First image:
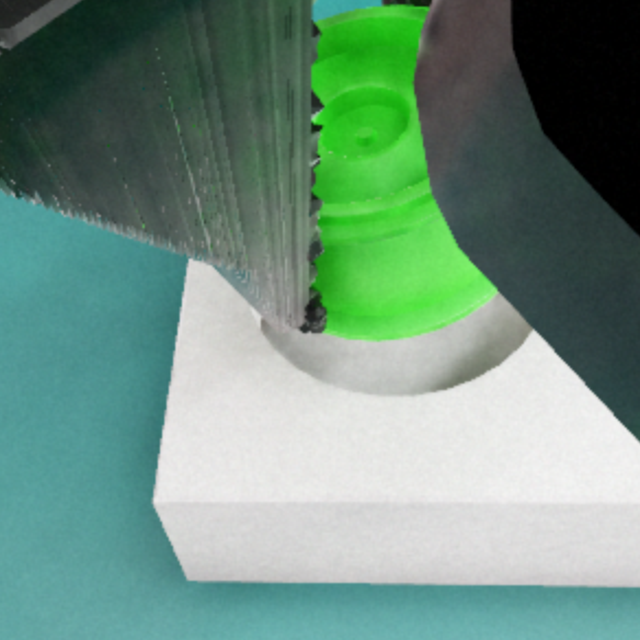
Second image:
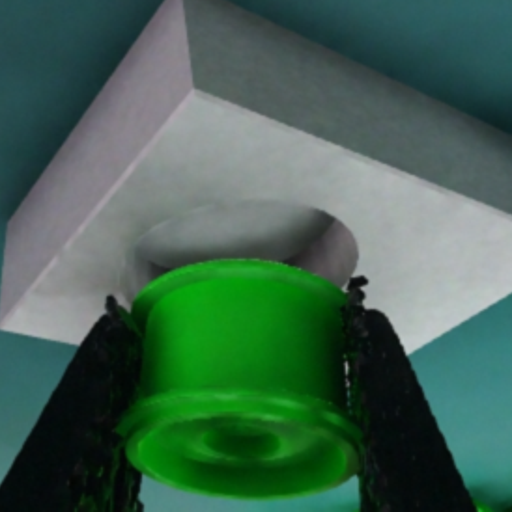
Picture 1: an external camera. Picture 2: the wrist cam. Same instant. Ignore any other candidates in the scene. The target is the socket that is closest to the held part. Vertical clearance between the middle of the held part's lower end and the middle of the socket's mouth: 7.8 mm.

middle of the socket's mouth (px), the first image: [395, 271]
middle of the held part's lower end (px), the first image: [391, 229]
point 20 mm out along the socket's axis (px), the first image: [390, 158]
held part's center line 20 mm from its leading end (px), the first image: [360, 115]
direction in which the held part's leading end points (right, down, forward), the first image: [0.27, 0.57, 0.78]
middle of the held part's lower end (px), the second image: [244, 316]
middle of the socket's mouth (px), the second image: [238, 273]
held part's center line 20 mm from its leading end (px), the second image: [241, 447]
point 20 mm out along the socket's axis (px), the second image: [256, 393]
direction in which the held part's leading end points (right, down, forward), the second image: [0.07, -0.73, 0.68]
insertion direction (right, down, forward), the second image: [-0.08, -0.75, 0.66]
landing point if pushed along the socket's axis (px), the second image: [237, 272]
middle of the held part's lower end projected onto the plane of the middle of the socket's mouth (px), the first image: [393, 270]
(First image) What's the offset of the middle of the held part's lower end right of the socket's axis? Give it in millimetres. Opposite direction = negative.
0
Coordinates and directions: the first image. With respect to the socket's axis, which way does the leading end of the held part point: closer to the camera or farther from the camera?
farther
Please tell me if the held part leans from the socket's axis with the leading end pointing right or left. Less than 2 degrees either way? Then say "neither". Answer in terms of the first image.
right
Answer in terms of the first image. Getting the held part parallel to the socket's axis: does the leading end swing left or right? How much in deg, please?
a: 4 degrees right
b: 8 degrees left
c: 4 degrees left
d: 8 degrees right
b
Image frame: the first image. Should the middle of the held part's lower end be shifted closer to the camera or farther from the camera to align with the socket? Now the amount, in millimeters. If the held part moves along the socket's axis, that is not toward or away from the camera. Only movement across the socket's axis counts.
0 mm
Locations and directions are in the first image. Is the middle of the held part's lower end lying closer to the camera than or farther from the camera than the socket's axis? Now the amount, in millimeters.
0 mm
